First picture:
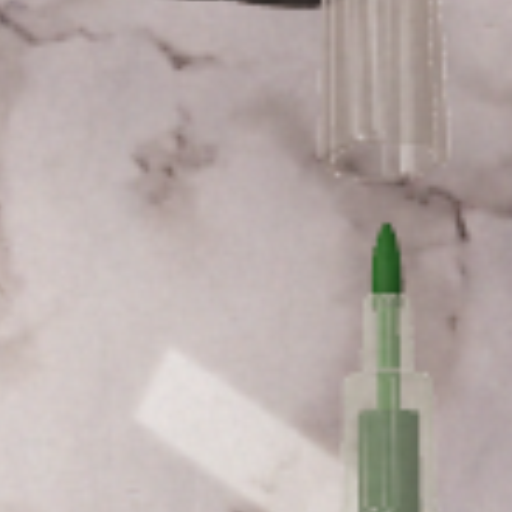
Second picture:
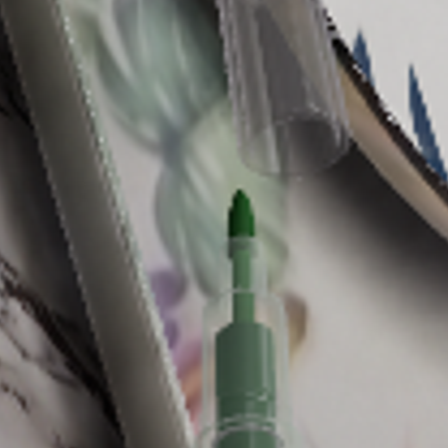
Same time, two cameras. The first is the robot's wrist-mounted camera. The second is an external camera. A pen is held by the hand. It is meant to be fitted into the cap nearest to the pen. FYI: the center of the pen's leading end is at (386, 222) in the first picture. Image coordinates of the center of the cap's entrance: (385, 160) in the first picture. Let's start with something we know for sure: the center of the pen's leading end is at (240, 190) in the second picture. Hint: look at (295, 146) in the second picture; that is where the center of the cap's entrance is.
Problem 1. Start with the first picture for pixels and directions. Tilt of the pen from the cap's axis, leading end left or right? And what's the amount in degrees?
Right, 2 degrees
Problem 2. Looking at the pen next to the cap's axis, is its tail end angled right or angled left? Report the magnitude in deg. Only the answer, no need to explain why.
Left, 2 degrees
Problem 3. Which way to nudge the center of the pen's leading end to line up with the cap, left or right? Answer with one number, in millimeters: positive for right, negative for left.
0
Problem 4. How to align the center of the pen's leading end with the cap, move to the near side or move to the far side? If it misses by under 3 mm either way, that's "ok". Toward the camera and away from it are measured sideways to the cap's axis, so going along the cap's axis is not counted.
Near side
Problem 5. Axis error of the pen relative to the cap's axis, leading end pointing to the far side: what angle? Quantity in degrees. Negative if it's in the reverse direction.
-6
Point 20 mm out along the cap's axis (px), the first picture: (394, 402)
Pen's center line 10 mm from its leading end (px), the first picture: (387, 340)
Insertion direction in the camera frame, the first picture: [-0.05, -0.99, 0.10]
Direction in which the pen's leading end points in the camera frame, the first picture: [-0.02, -1.00, 0.00]
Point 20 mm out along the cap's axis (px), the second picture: (325, 326)
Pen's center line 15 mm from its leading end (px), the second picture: (243, 327)
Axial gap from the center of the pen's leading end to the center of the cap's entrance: 4 mm
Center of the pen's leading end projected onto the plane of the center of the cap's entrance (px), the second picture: (235, 158)
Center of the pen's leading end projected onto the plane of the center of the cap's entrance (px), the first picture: (384, 181)
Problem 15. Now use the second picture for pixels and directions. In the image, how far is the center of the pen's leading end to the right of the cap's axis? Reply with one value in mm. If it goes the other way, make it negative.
-6
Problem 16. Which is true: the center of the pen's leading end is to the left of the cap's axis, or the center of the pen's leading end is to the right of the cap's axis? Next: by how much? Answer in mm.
Left, 6 mm
